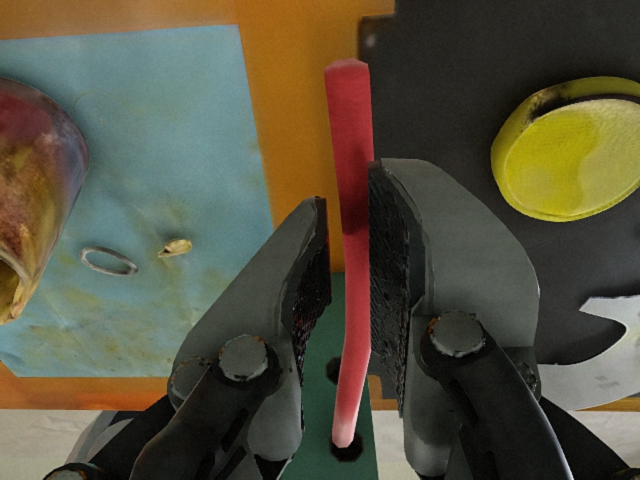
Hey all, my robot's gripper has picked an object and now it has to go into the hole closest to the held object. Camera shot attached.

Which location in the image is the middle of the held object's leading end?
(342, 436)

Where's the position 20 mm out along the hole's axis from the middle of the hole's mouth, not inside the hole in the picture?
(345, 425)

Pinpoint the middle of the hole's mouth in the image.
(346, 444)

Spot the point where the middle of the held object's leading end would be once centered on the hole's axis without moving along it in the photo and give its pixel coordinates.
(346, 437)

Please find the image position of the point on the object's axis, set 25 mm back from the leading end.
(342, 410)

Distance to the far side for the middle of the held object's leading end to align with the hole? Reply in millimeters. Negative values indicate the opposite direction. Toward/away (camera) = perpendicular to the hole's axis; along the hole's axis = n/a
-0.3

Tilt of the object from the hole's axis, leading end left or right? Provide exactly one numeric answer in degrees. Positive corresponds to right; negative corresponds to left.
-1

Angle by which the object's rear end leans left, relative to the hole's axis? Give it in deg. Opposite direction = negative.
-1

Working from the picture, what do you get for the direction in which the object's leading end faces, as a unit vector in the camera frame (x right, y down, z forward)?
[0.03, 0.67, 0.74]

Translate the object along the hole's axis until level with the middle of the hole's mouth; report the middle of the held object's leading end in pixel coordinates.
(342, 444)

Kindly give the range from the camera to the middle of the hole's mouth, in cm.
24.9 cm
